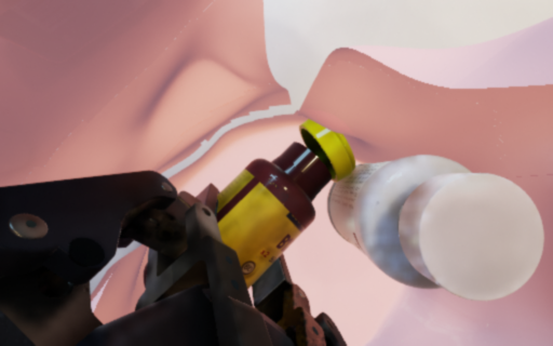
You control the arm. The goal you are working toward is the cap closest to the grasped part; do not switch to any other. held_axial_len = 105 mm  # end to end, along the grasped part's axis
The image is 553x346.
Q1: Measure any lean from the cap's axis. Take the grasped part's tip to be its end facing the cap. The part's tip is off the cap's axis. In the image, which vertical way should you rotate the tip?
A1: Down
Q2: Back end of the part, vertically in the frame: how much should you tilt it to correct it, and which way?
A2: 12°, up
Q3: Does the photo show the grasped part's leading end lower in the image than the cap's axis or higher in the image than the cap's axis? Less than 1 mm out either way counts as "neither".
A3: Lower
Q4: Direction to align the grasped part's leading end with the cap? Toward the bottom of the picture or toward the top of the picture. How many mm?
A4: Up, 2 mm
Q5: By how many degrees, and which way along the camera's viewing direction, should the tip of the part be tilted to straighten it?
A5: 6° toward the camera
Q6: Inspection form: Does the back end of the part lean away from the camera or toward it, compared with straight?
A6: The back end leans 6° toward the camera.
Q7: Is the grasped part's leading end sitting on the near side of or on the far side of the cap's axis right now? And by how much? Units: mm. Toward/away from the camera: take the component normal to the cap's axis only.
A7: Hard to tell from this view: probably between 8 mm to the near side and 6 mm to the far side. A closer look or another angle would help.
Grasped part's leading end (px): (311, 161)
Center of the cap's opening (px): (317, 154)
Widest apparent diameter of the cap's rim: 60 px
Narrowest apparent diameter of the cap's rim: 12 px
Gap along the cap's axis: 5 mm
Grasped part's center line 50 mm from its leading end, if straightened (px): (239, 208)
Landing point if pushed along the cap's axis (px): (319, 156)
